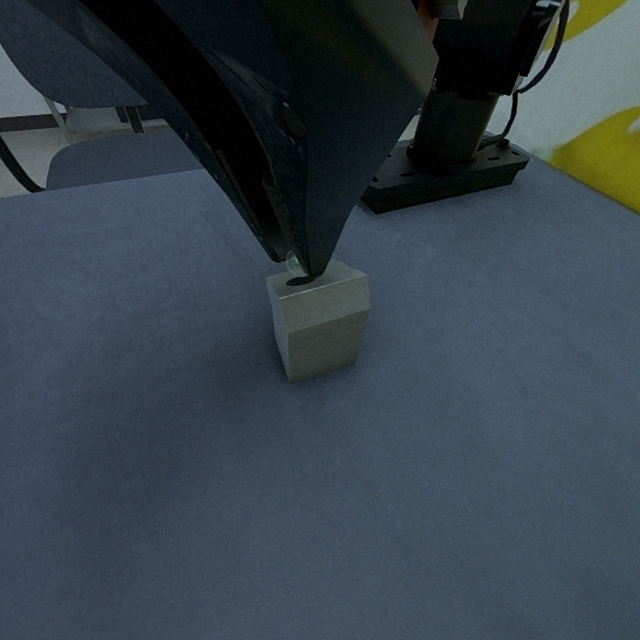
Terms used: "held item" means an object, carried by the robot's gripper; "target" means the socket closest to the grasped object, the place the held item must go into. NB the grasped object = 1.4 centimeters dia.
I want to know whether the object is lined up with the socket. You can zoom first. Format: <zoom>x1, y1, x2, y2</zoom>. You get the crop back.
<zoom>260, 230, 360, 330</zoom>
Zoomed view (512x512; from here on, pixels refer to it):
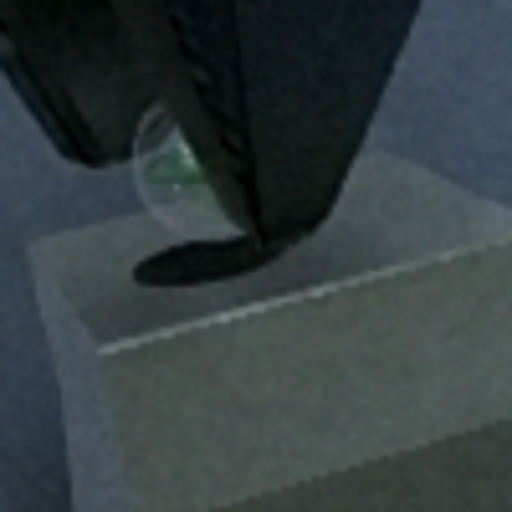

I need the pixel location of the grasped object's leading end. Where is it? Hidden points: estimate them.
(226, 235)

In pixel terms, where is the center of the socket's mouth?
(209, 258)

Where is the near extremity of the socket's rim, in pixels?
(213, 282)

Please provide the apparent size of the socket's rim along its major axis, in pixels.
160 px

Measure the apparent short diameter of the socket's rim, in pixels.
46 px

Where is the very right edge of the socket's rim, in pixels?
(287, 243)

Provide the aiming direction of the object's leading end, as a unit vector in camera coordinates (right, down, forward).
[0.16, 0.88, 0.44]

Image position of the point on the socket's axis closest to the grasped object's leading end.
(203, 232)

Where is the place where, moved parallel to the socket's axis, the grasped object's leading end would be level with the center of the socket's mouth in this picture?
(231, 262)

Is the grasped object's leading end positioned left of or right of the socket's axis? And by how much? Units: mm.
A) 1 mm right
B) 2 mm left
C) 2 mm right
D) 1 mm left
C

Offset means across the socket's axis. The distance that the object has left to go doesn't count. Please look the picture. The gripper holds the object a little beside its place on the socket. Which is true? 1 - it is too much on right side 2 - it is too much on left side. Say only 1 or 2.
1

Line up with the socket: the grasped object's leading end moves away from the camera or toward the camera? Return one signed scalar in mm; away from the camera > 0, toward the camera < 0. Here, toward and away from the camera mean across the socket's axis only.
3

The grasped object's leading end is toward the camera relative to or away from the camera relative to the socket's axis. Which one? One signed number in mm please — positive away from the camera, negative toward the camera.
-3
